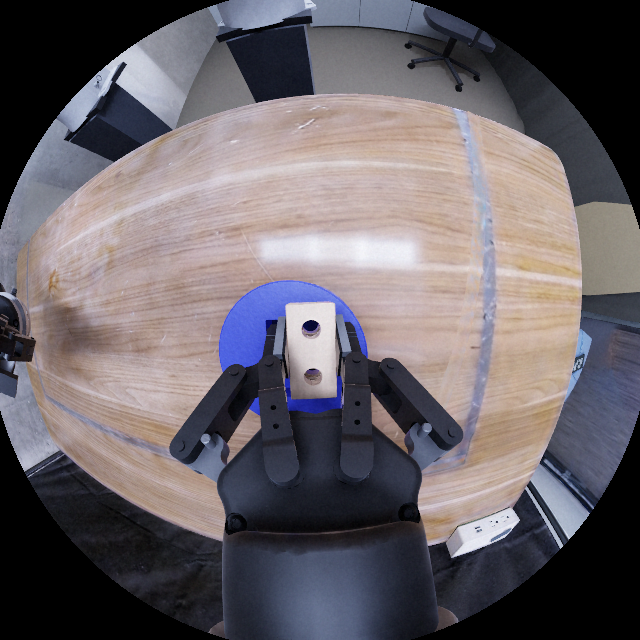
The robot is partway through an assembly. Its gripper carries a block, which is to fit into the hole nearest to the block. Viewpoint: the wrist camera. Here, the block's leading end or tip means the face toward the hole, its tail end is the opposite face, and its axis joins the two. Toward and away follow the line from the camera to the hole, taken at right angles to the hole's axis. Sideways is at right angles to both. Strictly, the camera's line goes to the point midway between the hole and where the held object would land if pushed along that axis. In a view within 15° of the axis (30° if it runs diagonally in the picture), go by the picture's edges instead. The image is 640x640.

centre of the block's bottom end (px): (311, 343)
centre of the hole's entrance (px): (288, 360)
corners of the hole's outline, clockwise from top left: (265, 319), (307, 318), (311, 397), (272, 396)
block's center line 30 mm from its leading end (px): (312, 354)
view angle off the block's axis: 12°
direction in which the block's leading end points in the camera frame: [-0.06, -0.11, 0.99]
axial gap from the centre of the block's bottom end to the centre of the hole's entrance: 3.6 mm
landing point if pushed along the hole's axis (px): (311, 342)
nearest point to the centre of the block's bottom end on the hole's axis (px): (287, 361)
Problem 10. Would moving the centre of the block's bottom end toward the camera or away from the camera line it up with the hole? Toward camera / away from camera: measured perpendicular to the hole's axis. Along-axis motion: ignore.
away
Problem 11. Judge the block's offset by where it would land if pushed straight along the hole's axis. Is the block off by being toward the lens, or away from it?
Toward the lens, 21.3 mm.
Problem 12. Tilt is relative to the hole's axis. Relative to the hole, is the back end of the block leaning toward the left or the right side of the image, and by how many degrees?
Toward the right side, 6 degrees
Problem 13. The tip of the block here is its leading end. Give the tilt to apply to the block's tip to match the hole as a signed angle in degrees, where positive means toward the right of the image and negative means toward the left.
+6°
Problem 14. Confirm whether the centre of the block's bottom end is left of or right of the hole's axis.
right
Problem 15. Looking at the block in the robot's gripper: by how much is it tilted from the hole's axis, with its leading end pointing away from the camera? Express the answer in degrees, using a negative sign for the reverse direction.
5
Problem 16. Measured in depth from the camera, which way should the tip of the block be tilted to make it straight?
Toward the camera
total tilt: 7°
